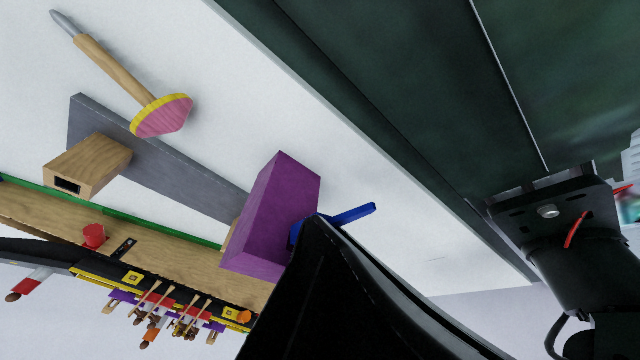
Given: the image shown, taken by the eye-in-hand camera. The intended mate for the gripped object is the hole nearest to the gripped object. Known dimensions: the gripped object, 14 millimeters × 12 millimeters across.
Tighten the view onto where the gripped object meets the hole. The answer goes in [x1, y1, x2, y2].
[250, 170, 360, 280]
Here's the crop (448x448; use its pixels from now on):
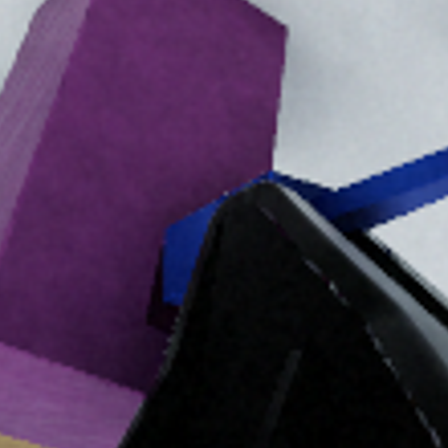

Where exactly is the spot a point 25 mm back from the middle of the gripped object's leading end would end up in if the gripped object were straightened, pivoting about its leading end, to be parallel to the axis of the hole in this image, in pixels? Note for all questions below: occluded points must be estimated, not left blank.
[300, 219]

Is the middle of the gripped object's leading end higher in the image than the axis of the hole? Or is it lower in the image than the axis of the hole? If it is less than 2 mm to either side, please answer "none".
Higher

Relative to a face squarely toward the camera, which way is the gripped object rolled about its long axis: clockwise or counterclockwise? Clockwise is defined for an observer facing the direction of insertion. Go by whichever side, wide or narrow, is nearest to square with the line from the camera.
Clockwise

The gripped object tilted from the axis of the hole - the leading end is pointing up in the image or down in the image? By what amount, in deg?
1 degree up

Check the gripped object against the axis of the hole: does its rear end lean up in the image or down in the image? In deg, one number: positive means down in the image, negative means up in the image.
1

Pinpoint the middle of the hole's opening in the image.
[194, 297]

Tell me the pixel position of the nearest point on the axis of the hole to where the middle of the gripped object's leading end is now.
[208, 291]

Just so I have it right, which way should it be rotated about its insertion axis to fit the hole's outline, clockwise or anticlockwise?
Clockwise

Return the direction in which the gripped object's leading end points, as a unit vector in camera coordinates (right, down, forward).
[-0.65, 0.46, 0.61]

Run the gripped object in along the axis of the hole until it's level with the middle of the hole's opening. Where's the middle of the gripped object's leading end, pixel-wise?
[185, 277]
